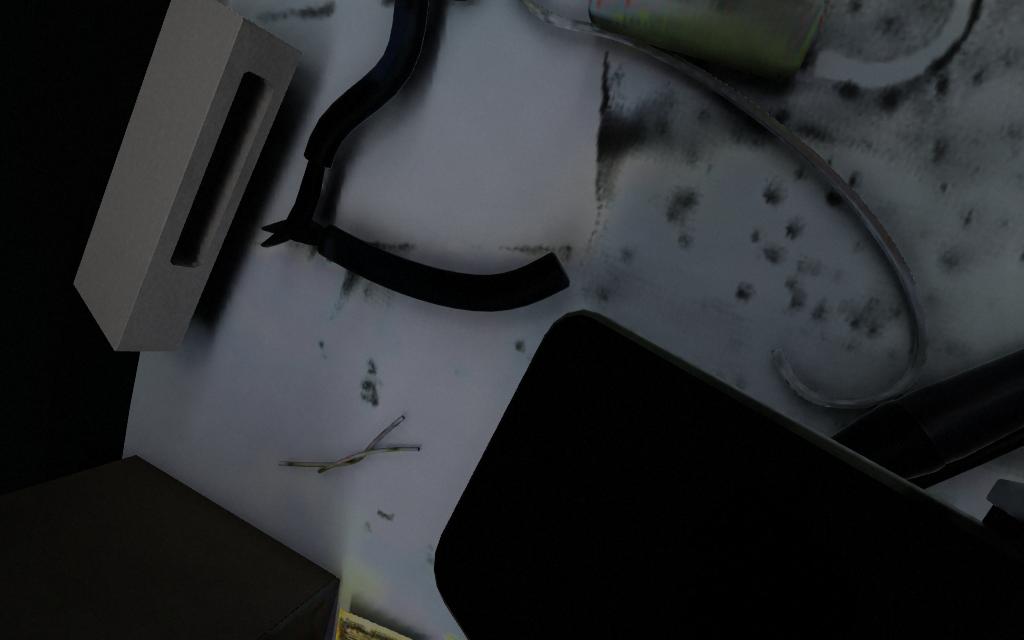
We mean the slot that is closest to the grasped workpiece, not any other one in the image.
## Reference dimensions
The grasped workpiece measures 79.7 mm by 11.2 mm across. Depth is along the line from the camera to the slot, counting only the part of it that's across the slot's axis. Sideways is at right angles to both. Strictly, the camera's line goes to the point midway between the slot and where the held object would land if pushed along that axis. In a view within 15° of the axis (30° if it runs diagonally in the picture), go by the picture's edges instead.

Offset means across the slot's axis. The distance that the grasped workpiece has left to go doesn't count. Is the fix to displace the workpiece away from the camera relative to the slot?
No

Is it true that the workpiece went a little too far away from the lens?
Yes

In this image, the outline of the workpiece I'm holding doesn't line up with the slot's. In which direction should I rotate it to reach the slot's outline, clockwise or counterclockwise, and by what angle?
Counterclockwise, 3°.

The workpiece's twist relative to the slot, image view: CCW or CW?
CW

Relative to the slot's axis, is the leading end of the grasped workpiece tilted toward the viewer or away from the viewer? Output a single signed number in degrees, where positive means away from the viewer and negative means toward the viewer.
17

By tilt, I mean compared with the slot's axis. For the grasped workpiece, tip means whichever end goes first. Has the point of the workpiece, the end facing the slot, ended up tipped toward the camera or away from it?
Away from it
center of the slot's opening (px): (221, 176)
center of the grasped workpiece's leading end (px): (502, 439)
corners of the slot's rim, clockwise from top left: (245, 69), (276, 84), (200, 268), (168, 264)
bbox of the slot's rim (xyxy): [168, 69, 276, 268]
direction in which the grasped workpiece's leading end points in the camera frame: [-0.60, -0.41, 0.68]
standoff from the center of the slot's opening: 154.3 mm
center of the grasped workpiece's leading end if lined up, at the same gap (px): (499, 438)
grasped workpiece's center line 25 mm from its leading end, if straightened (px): (577, 510)
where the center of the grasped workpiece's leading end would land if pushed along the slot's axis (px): (226, 179)
